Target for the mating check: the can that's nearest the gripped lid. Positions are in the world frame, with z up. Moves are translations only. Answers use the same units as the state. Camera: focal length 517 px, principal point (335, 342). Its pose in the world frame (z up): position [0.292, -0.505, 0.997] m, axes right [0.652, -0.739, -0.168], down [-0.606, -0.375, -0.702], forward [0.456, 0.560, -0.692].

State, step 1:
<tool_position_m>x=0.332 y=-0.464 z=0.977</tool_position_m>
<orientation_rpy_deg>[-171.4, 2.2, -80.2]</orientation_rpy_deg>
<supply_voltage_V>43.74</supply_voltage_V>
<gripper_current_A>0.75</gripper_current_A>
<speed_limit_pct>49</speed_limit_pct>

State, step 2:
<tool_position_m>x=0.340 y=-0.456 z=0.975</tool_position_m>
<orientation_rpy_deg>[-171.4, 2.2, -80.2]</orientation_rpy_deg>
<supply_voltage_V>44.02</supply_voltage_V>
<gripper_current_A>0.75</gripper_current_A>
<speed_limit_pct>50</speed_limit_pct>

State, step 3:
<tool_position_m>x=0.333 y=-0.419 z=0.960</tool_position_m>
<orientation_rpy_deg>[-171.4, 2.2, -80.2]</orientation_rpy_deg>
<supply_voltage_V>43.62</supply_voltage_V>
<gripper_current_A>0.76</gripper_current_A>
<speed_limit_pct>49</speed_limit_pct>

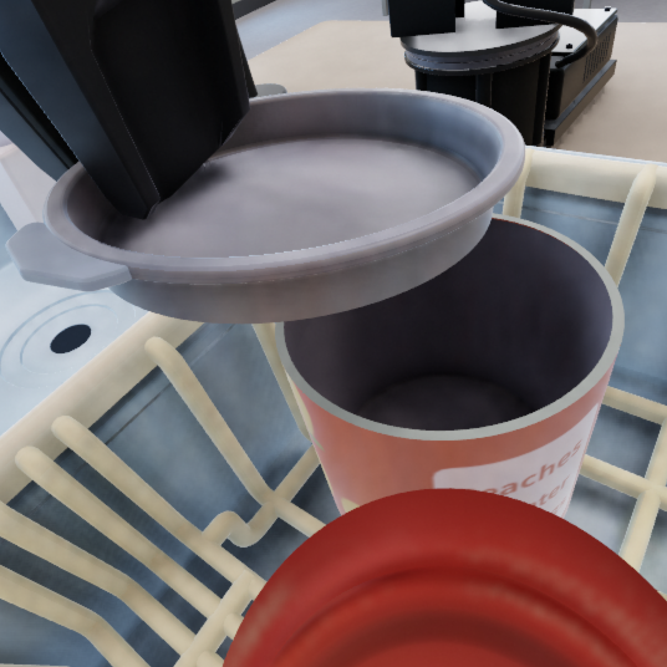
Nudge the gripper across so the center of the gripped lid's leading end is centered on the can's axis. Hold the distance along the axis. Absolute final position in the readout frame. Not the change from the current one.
x=0.351 y=-0.432 z=0.960
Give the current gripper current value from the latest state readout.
0.76 A
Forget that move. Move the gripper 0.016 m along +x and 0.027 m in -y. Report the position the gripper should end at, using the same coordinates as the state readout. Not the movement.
x=0.349 y=-0.446 z=0.960
